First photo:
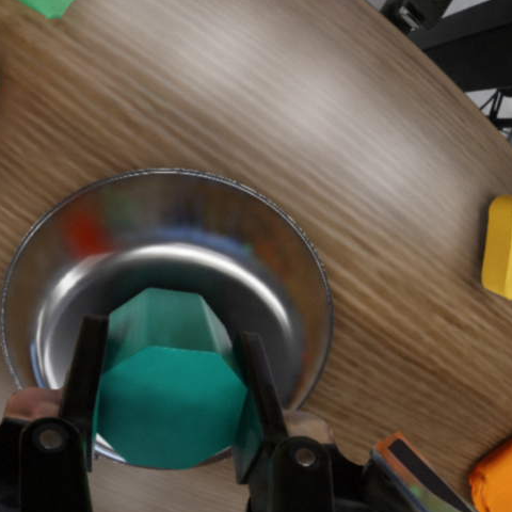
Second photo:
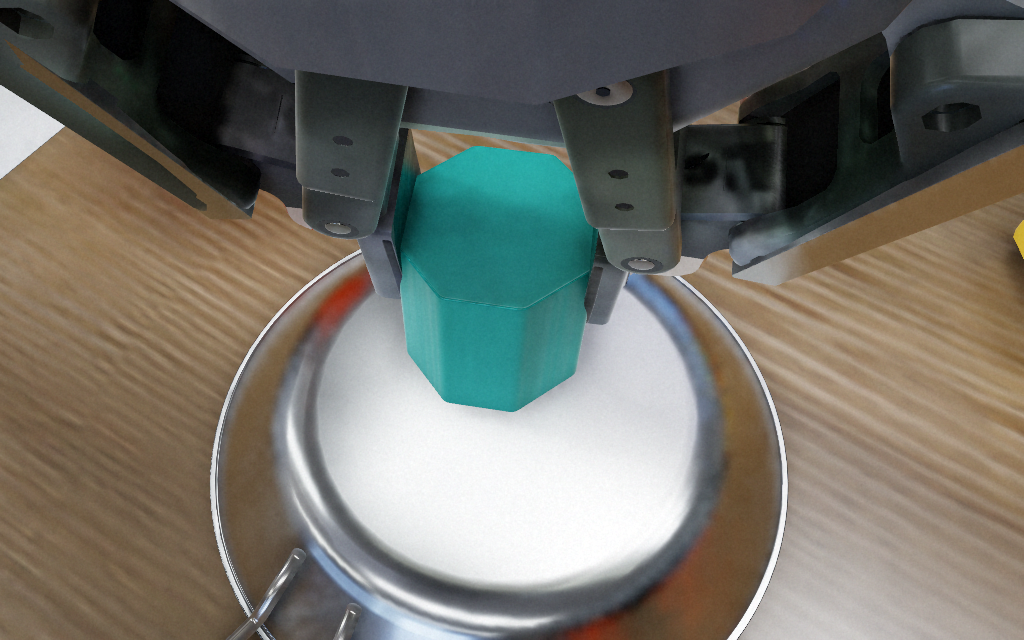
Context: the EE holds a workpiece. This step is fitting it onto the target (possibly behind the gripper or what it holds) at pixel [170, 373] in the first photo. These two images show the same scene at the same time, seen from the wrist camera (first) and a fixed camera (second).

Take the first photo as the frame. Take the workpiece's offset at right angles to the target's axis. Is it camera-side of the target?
Yes.

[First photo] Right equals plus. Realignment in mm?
1 mm
